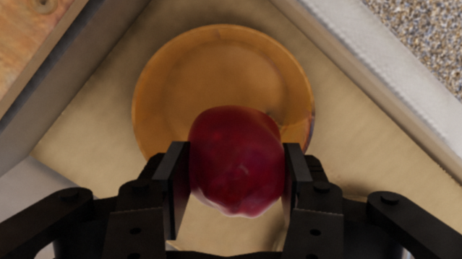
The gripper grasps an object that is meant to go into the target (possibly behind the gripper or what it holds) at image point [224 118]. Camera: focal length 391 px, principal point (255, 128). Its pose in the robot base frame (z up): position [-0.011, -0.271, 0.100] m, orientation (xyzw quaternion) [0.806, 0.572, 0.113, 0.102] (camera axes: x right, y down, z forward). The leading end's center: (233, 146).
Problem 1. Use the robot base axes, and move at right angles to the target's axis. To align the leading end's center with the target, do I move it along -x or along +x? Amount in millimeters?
11.8 mm -x

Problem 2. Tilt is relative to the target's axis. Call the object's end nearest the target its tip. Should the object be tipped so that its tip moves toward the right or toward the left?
Its tip should move toward the right.

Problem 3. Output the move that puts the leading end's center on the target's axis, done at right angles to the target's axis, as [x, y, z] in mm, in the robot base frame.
[-11.8, 0.0, 0.0]

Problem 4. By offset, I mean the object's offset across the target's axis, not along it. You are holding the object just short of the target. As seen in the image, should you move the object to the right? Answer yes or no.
No

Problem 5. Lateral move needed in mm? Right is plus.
-4.0 mm

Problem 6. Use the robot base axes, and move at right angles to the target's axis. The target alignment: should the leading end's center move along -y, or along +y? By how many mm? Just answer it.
0.0 mm

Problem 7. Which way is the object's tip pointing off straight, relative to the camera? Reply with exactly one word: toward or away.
toward

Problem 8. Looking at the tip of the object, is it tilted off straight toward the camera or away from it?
Toward

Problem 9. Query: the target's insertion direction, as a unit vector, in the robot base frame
[0.00, 0.00, -1.00]

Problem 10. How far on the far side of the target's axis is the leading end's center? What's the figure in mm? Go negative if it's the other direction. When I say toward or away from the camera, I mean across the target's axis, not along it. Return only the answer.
11.1

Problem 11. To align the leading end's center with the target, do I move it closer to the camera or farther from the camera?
Closer

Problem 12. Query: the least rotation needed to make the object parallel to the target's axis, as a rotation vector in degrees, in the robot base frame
[3, -7, 0]
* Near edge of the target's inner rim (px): (224, 28)
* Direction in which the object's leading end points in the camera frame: [-0.16, -0.38, 0.91]
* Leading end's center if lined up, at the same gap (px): (224, 122)
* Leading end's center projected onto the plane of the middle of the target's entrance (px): (233, 141)
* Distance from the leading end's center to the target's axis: 11.8 mm
